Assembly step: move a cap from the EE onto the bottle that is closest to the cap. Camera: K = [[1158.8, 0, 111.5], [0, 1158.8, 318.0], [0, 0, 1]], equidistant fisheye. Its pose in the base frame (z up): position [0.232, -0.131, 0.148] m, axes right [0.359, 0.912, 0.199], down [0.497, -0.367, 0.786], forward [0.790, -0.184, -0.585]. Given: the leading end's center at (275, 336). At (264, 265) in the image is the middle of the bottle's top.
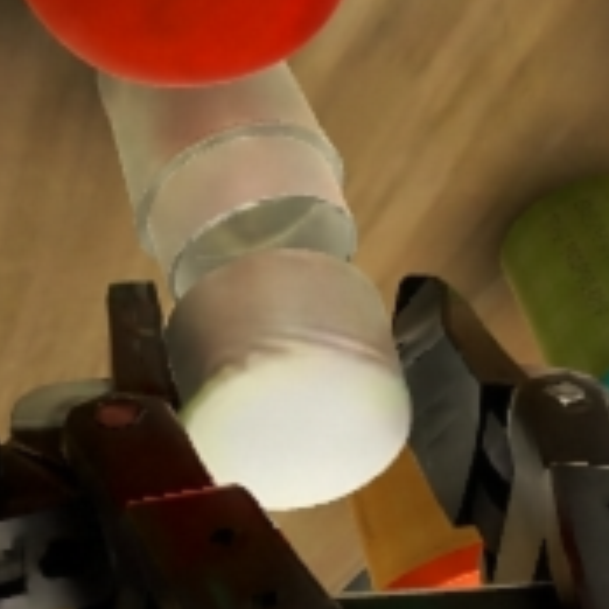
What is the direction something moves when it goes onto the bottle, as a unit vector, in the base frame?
[0.00, 0.00, -1.00]

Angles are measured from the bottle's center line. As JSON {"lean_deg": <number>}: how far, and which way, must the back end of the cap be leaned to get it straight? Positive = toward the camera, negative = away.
{"lean_deg": -12}

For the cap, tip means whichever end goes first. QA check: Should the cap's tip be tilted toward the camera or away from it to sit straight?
The tip should be tilted 12° toward the camera.

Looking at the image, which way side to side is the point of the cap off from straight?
Right

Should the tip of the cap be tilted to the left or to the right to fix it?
The tip should be tilted to the left.

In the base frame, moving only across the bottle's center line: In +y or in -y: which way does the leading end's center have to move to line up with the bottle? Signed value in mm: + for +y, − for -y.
2

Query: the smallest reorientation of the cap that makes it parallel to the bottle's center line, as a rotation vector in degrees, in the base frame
[-4, 12, 0]

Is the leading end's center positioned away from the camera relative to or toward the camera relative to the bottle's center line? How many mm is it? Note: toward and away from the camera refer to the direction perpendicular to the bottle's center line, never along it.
3 mm away

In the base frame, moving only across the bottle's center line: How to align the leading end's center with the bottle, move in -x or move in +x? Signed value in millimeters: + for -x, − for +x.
3

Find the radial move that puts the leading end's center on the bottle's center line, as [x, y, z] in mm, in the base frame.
[-2.8, 2.2, 0.0]

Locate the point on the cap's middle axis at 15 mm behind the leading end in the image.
(292, 413)

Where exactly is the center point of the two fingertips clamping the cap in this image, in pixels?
(269, 331)

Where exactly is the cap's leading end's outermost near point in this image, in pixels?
(247, 254)

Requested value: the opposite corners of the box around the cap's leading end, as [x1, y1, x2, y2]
[162, 248, 384, 413]

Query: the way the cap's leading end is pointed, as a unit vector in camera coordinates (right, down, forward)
[-0.06, -0.68, 0.73]

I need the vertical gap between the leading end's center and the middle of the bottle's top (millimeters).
11

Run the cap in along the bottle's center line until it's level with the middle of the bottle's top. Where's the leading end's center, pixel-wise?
(255, 280)

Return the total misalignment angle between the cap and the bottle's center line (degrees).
13
